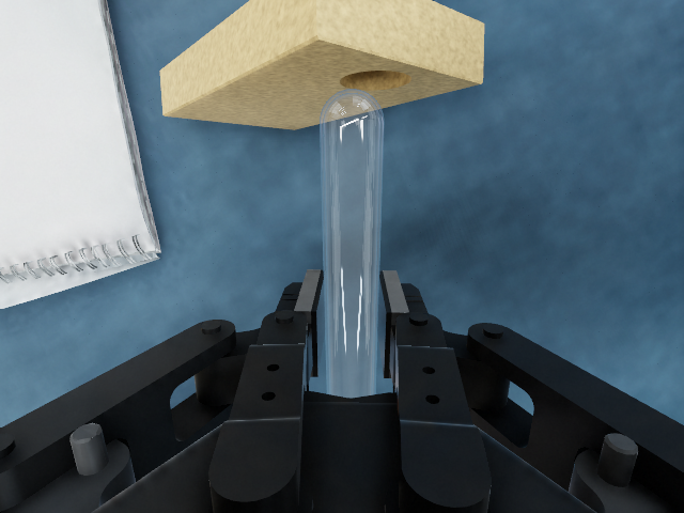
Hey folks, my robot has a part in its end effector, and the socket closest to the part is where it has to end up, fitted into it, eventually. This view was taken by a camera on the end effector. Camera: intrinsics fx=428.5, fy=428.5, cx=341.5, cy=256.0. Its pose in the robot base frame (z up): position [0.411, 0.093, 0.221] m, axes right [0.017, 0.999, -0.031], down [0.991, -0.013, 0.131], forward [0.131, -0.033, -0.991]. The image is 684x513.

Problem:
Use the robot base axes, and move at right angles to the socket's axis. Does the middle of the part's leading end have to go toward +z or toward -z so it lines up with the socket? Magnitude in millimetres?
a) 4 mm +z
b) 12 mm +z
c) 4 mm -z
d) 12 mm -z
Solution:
c

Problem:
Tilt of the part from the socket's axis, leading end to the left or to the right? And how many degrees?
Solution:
Right, 1 deg

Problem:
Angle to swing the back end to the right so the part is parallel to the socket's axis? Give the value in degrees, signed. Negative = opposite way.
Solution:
1

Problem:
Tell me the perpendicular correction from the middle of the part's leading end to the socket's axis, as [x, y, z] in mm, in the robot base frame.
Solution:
[0.0, 7.0, -4.0]

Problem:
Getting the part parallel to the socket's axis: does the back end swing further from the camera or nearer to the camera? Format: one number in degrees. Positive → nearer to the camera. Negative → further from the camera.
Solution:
16

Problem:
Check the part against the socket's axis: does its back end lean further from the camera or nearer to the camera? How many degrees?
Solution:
Further, 16 deg

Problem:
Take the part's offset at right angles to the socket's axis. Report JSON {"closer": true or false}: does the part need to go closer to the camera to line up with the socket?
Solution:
{"closer": false}

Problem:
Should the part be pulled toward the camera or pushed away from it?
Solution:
pushed

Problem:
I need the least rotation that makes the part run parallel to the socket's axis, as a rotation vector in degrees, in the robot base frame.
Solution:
[0, -16, 1]
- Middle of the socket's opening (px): (375,81)
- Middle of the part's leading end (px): (351,88)
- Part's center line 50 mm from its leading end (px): (351,247)
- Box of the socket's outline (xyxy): [339, 70, 411, 90]
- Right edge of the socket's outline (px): (411,80)
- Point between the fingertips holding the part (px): (351,302)
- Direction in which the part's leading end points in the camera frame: [-0.01, -0.92, -0.40]
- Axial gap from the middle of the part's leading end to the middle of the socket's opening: 3 mm
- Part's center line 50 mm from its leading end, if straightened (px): (354,259)
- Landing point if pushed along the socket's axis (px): (351,78)
